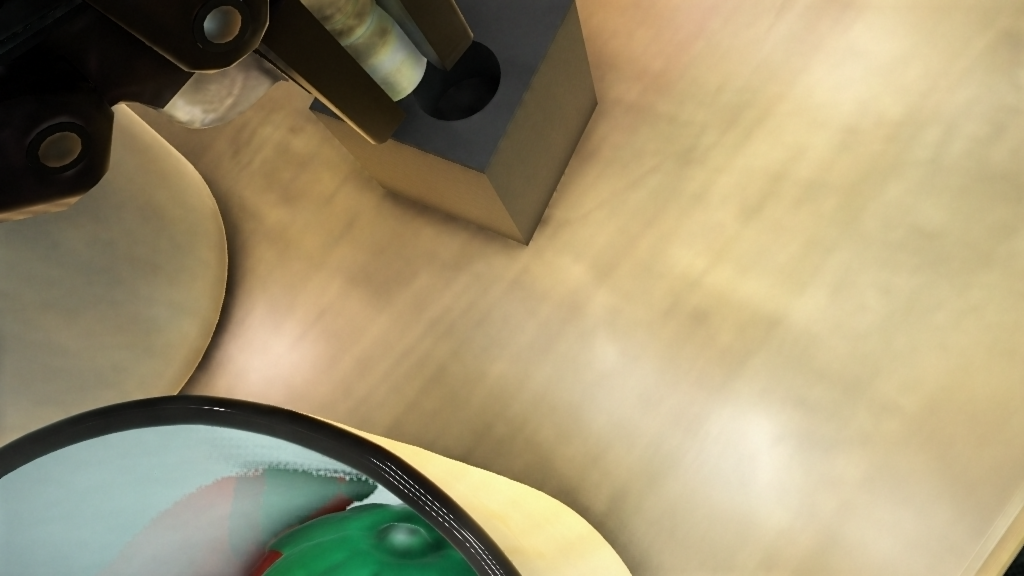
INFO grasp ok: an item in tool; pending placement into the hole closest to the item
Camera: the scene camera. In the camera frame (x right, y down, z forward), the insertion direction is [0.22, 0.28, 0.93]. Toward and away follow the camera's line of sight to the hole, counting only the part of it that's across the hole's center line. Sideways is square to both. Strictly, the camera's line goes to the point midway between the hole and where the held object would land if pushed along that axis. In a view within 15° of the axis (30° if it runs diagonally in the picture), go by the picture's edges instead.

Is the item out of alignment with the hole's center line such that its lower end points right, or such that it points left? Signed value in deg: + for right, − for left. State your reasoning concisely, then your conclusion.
Lower end at (391, 68)
10 mm back along its center line: (360, 34)
If it were straight, that would be at (367, 31)
The difference has a component of 7.1 px left
At about 6.62 px/mm, that's 7.1 / 6.62 = 1.1 mm
Its rear end leans asin(1.1 / 10) = 6° that way, so its lower end points right
Final answer: 6

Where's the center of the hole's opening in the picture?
(456, 79)

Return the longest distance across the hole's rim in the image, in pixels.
92 px

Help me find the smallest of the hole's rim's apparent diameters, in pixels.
77 px

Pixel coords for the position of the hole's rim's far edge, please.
(436, 47)

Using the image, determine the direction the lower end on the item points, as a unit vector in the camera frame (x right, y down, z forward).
[0.32, 0.25, 0.92]

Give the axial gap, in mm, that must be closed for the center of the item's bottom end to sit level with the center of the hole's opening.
9.9 mm

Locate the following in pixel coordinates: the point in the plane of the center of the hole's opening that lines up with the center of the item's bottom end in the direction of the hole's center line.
(411, 99)
